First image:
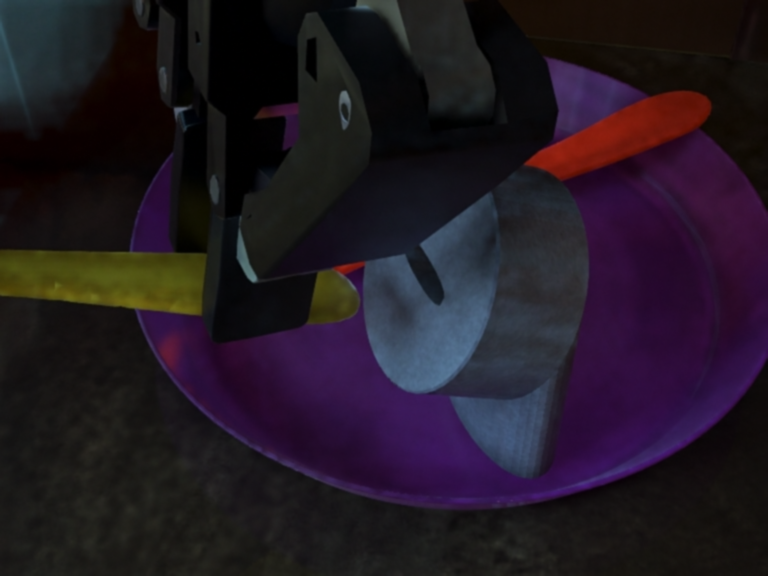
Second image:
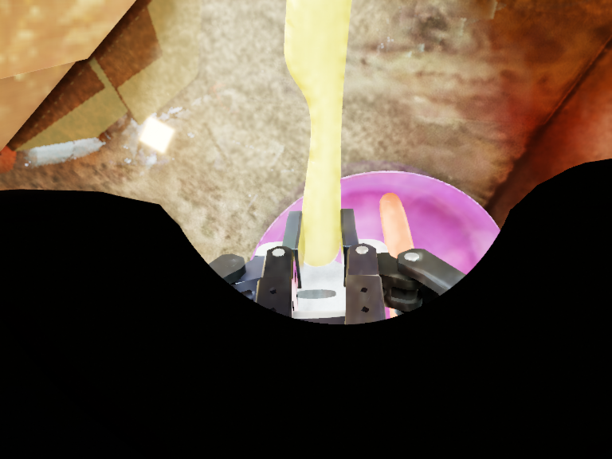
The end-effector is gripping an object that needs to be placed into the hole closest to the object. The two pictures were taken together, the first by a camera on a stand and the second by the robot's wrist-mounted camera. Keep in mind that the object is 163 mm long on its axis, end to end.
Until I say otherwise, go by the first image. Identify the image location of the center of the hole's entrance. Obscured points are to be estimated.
[423, 269]
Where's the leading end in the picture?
[355, 292]
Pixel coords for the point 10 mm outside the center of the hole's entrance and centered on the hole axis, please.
[386, 264]
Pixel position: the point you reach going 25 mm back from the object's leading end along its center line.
[257, 288]
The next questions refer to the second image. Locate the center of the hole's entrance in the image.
[315, 294]
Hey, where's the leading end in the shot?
[318, 265]
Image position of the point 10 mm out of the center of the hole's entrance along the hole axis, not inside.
[317, 283]
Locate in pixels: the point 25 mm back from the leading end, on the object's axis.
[319, 233]
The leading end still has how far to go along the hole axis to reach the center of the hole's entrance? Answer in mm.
13.2 mm
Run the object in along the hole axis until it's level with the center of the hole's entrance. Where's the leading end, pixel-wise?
[317, 280]
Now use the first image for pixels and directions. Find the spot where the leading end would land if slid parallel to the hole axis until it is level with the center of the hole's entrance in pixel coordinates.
[403, 298]
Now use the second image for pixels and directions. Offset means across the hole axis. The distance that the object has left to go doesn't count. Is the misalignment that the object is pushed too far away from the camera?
Yes
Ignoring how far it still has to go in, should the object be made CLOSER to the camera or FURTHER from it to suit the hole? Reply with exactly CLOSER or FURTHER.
CLOSER
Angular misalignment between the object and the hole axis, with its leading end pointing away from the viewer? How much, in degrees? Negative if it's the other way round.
-2
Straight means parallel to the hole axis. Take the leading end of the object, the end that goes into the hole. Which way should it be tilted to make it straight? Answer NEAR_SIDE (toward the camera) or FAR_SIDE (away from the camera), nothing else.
FAR_SIDE
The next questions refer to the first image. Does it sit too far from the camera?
Yes.
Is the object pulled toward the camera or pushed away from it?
pushed
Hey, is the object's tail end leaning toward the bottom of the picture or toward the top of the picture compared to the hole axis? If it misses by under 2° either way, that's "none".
down
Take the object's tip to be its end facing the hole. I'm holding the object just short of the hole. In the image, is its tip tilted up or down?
Up
